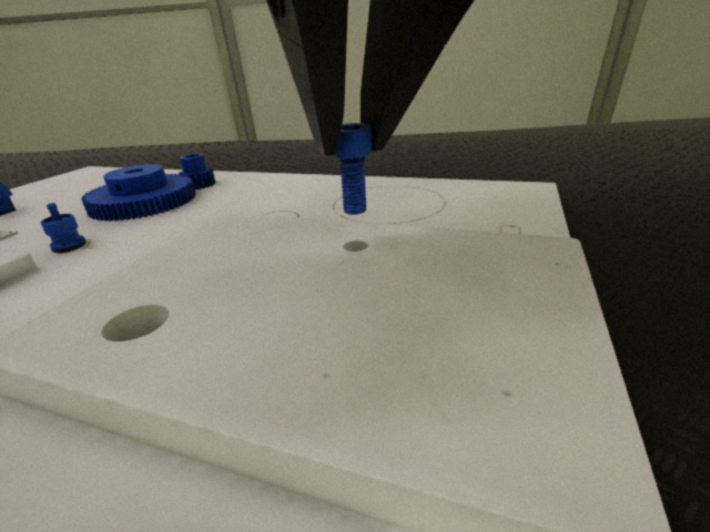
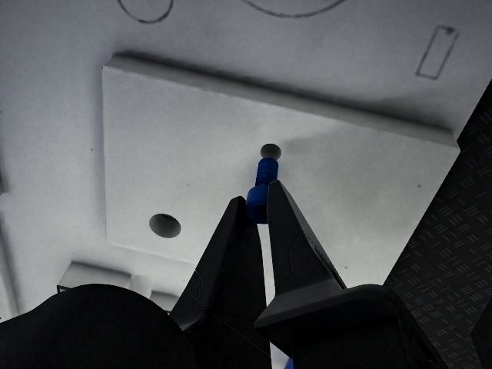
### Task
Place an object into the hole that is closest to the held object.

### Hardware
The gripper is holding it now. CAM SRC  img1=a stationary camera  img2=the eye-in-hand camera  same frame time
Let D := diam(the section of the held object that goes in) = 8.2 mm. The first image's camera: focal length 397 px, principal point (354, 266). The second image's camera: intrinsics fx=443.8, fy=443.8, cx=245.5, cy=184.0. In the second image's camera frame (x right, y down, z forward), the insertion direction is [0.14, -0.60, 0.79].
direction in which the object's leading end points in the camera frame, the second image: [0.12, -0.65, 0.75]
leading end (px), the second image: (268, 164)
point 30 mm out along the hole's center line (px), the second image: (263, 195)
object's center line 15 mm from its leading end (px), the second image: (265, 188)
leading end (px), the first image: (354, 209)
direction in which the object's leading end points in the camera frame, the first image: [0.05, 0.85, 0.52]
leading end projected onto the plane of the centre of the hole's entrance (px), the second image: (271, 147)
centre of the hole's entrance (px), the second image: (270, 152)
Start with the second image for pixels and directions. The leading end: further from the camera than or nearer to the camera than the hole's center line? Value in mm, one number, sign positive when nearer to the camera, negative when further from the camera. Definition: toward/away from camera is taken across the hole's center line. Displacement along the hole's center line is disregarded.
2.5
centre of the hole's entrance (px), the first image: (355, 245)
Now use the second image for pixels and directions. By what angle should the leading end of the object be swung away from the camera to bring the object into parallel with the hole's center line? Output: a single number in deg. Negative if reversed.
3
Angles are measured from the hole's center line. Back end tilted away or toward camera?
away
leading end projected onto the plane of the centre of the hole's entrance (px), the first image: (357, 242)
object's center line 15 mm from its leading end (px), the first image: (352, 168)
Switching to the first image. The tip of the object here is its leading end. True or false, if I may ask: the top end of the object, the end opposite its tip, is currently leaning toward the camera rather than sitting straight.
True
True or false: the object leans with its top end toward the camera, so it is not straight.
True
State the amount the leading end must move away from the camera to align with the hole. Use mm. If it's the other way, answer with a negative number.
-2.4
